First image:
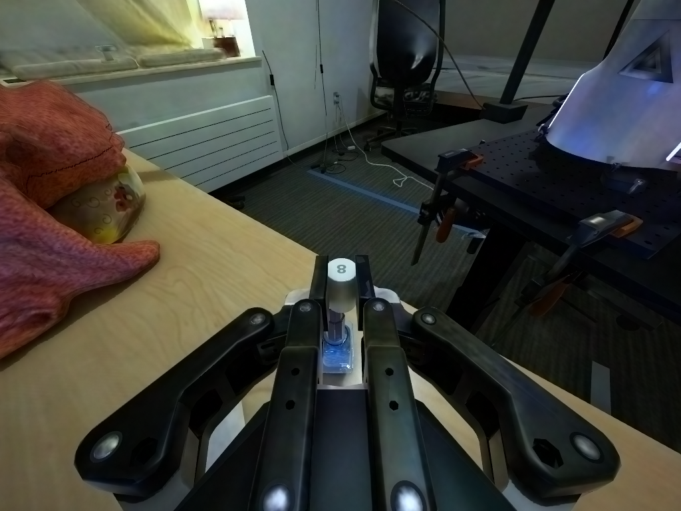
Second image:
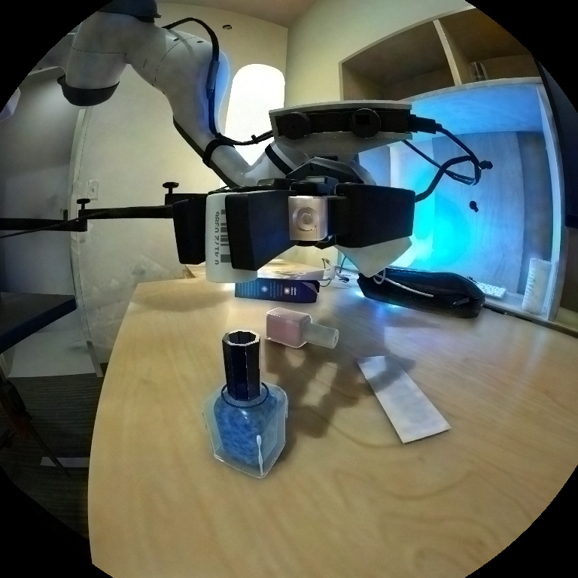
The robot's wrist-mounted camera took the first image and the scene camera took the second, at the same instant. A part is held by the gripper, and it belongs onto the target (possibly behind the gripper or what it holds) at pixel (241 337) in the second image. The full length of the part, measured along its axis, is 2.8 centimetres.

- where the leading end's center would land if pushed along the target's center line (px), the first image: [341, 318]
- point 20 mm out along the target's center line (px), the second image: [239, 280]
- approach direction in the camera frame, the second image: [-0.03, 0.97, 0.24]
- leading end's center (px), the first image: [341, 300]
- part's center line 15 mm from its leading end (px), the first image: [341, 284]
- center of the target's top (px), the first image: [334, 315]
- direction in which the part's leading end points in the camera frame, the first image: [0.01, 0.72, 0.69]
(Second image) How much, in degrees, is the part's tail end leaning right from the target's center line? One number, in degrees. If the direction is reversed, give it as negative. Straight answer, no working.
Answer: 0
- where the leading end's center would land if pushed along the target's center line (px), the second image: [233, 332]
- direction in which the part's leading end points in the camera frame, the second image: [-0.03, 0.97, 0.24]
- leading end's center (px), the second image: [231, 277]
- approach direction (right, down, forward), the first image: [0.01, 0.72, 0.70]
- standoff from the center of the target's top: 20.1 mm
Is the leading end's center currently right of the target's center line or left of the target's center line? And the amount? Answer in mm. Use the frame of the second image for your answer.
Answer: 2.6 mm left
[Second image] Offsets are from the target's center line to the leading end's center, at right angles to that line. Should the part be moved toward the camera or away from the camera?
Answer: toward the camera
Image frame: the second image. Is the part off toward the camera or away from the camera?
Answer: away from the camera
